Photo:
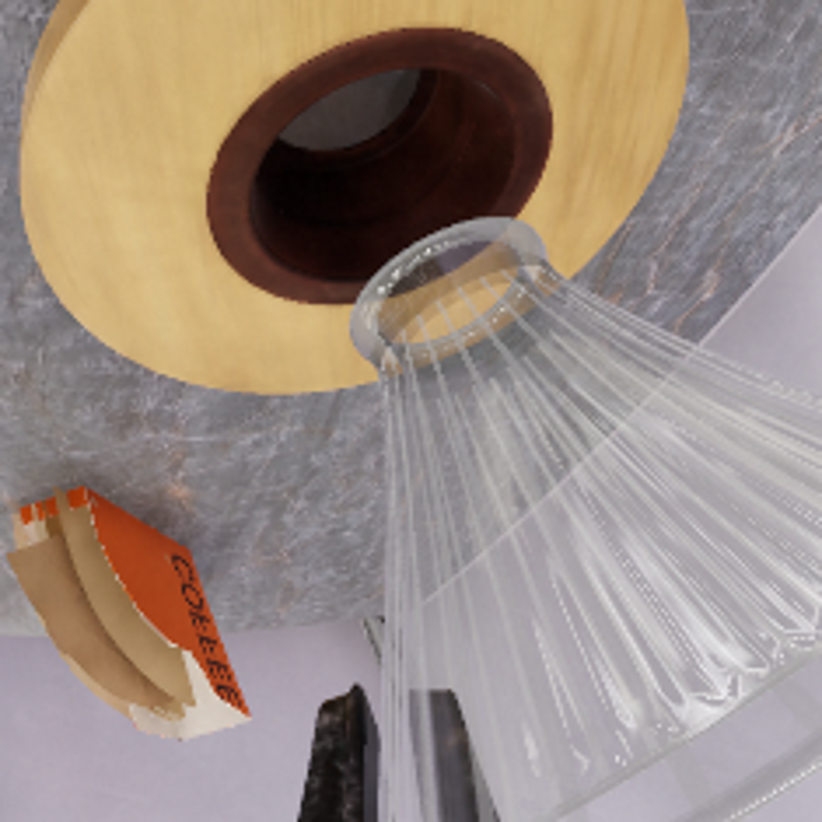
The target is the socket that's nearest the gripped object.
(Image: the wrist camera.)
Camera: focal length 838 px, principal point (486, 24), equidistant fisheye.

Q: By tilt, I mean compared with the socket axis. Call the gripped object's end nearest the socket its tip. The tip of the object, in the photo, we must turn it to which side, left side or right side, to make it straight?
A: right
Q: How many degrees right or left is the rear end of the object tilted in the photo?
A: 3.2° right.
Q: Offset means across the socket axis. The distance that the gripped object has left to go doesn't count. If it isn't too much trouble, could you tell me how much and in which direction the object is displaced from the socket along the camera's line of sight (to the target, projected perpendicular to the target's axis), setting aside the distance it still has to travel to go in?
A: 5.2 mm away from the camera
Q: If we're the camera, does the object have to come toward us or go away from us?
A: toward us
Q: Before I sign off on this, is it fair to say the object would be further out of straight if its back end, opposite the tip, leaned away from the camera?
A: Yes
